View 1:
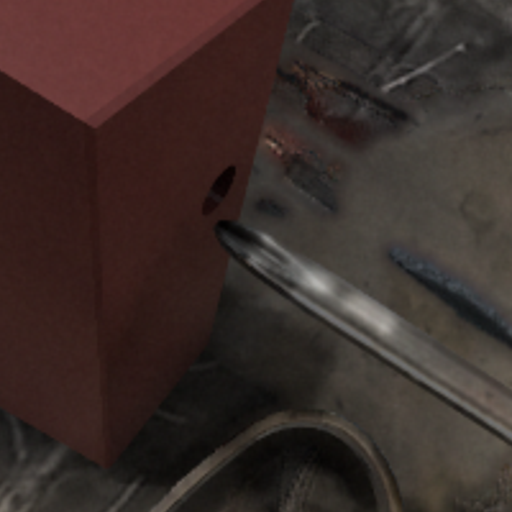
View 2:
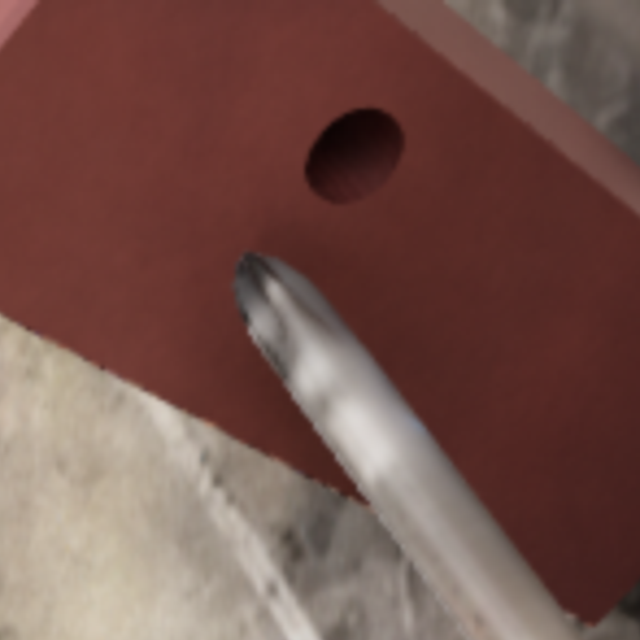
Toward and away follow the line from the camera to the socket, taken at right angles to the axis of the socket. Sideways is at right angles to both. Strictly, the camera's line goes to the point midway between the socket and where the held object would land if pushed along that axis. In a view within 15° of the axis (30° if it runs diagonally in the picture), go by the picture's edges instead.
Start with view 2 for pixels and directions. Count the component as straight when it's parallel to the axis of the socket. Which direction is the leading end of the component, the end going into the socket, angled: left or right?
right
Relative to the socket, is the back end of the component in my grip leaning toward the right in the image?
No
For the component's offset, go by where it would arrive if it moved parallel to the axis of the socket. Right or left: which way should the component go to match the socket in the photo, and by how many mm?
Right, 9.4 mm
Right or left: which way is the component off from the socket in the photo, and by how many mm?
Left, 9.4 mm
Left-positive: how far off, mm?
9.4 mm
